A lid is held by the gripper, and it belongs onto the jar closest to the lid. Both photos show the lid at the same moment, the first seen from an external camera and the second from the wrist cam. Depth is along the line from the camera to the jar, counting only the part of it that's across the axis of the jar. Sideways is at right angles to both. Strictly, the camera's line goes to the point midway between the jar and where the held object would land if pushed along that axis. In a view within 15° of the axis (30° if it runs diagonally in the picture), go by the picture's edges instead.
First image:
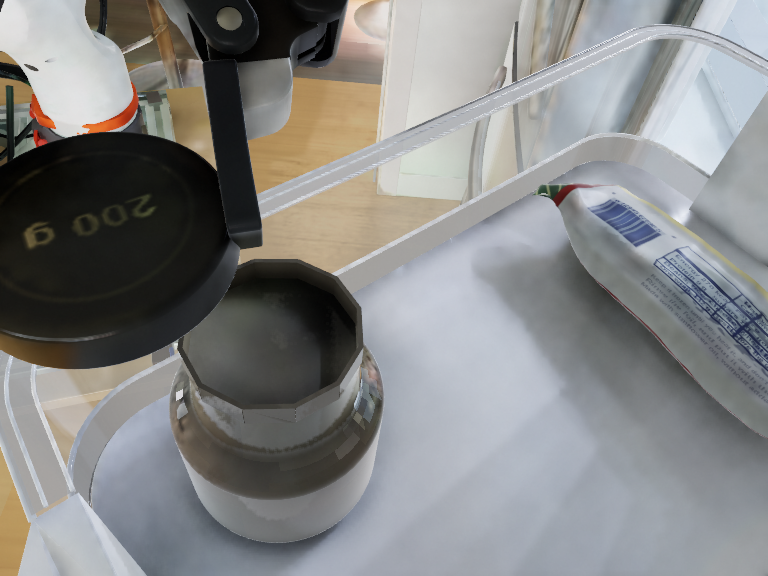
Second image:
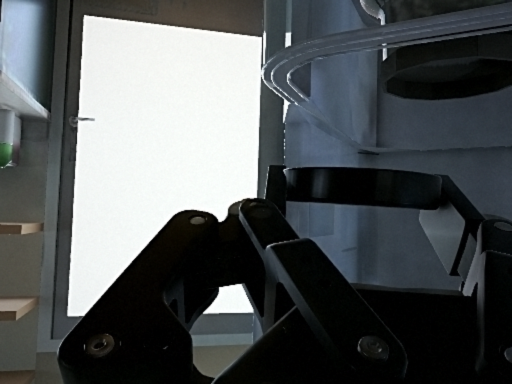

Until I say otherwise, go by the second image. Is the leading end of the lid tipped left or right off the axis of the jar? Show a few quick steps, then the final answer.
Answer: Leading end at (358, 174)
10 mm back along its center line: (356, 200)
If it were straight, that would be at (357, 200)
The difference has a component of 0.8 px left
At about 2.66 px/mm, that's 0.8 / 2.66 = 0.3 mm
Its rear end leans asin(0.3 / 10) = 2° that way, so its leading end points right
Final answer: right

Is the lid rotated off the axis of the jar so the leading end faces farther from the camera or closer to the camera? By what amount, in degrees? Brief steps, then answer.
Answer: If it were straight, the lid would be seen about 84° from end-on
It's seen about 86° from end-on
Its rear end leans 86 - 84 = 2° farther from the camera, so its leading end points closer to the camera
Final answer: closer, 2°

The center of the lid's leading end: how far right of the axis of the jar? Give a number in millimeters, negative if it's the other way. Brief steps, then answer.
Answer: Leading end at (358, 174), jar at (450, 82)
Gap along the axis ≈ 37.1 mm
Pushed straight on, it lands at (360, 79)
Its miss has a component of 89.8 px left
Scale that way ≈ 2.74 px/mm
Offset = 89.8 / 2.74 = 32.8 mm
Final answer: -32.8
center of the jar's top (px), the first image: (272, 327)
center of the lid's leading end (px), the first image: (108, 255)
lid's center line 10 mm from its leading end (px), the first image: (94, 226)
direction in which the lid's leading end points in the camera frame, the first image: [-0.06, 0.58, 0.81]
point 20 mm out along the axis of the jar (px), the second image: (449, 133)
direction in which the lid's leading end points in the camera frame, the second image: [0.06, -1.00, 0.02]
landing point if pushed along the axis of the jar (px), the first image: (144, 343)

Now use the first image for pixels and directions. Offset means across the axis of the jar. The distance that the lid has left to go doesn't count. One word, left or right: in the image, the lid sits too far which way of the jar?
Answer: left

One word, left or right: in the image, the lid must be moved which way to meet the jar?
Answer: right
